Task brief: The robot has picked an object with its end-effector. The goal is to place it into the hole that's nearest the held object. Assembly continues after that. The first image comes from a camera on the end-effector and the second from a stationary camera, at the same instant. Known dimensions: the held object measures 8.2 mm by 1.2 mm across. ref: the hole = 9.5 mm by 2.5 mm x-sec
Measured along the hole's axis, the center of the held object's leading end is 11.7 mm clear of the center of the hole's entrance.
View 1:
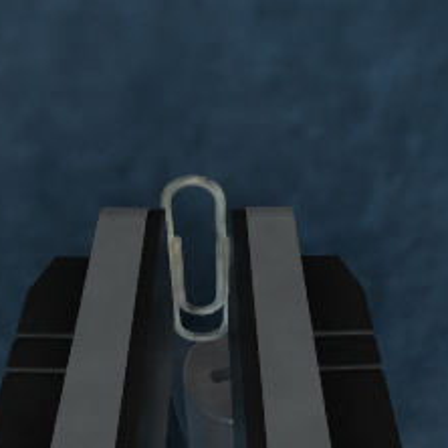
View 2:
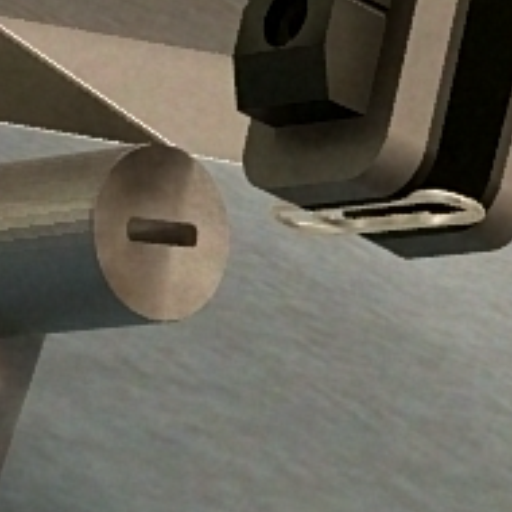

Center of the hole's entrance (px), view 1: [239, 370]
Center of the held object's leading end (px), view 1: [202, 339]
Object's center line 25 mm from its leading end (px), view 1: [197, 202]
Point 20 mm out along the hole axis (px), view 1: [241, 288]
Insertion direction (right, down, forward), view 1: [0.00, 0.60, 0.80]
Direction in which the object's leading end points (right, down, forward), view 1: [-0.01, 0.61, 0.79]
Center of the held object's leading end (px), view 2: [281, 221]
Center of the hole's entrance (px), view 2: [162, 232]
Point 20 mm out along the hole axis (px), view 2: [290, 217]
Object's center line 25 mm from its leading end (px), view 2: [445, 205]
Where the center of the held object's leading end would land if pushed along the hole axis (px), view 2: [206, 229]
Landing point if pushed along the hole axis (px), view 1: [204, 383]

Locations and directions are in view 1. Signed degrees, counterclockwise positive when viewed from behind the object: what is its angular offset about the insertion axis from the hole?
-15

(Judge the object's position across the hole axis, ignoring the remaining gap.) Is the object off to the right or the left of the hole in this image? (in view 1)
The left

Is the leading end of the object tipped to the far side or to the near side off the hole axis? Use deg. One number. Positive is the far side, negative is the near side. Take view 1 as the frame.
-1

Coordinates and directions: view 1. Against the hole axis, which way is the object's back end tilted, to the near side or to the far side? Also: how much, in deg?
Far side, 1°
